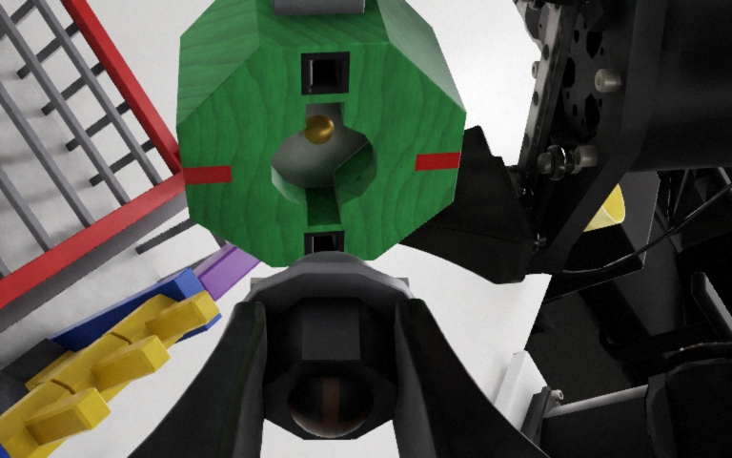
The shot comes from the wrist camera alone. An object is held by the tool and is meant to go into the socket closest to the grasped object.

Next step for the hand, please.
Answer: Tilt the object's tail end 6.0° to the right and 2.4° away from the viewer, pivoting on its leading end. Move the object 3 mm to the right and 12 mm toward the viewer. Then slide it straight in.

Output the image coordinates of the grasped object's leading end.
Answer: (330, 284)

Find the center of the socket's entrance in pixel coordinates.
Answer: (325, 167)

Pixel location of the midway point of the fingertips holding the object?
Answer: (328, 340)

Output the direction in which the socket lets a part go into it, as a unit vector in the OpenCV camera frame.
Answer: [-0.14, -0.69, 0.71]

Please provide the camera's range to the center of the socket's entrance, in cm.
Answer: 18.8 cm

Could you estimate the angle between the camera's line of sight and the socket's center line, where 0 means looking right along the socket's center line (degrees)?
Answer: 39.7°

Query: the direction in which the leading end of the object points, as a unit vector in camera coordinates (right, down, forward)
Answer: [-0.04, -0.67, 0.74]

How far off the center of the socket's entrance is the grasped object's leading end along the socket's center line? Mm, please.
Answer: 26 mm

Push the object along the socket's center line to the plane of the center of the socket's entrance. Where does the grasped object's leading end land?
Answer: (318, 207)

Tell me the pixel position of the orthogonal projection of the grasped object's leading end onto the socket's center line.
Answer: (338, 243)

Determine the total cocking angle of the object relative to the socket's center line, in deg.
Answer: 6.4°
